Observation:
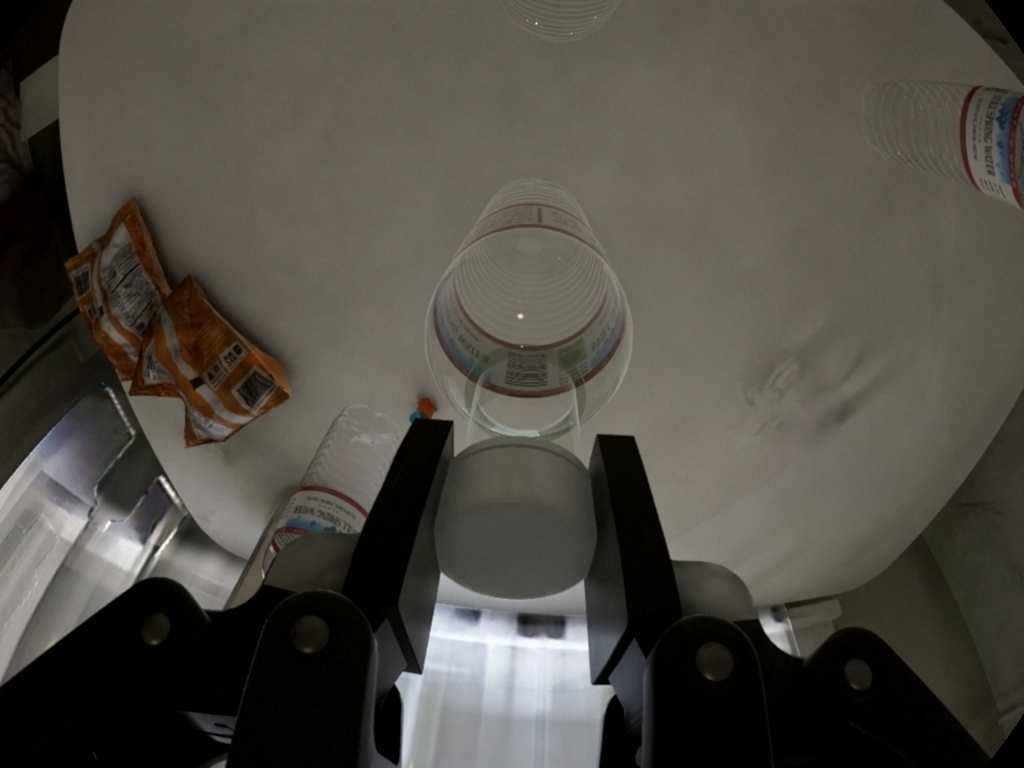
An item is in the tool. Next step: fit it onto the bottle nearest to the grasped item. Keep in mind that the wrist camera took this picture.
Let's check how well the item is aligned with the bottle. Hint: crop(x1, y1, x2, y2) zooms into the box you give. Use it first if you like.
crop(330, 270, 680, 620)
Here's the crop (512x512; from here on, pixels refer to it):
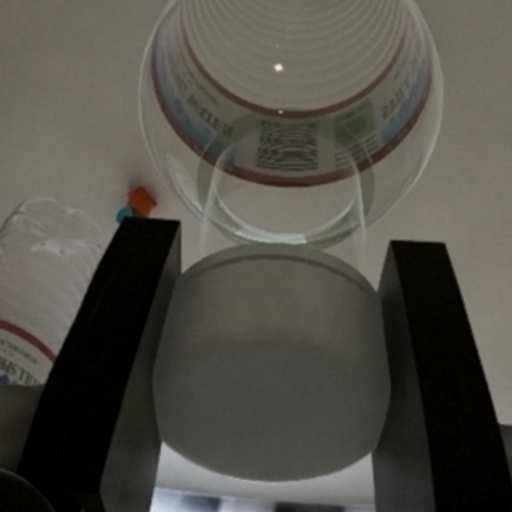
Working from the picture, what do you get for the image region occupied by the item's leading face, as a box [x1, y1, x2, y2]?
[162, 242, 385, 400]
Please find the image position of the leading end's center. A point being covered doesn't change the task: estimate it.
(273, 330)
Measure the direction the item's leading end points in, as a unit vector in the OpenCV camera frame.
[0.05, -0.48, 0.88]
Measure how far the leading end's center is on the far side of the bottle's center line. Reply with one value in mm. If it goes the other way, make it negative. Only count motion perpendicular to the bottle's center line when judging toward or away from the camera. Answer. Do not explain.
-0.1
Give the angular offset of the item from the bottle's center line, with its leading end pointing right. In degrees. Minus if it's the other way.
0
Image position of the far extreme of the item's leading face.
(269, 400)
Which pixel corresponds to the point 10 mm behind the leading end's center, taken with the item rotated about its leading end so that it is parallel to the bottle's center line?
(269, 395)
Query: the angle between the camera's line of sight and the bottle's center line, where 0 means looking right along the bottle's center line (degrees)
37°
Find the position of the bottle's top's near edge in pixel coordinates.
(289, 111)
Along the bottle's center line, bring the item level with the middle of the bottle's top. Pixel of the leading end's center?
(281, 190)
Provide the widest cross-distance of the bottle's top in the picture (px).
180 px
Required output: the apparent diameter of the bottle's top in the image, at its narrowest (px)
144 px
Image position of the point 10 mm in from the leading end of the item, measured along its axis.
(269, 390)
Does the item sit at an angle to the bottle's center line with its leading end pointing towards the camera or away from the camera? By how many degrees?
away, 6°
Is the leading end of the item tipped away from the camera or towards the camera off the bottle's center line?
away
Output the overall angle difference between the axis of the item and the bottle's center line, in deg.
6°
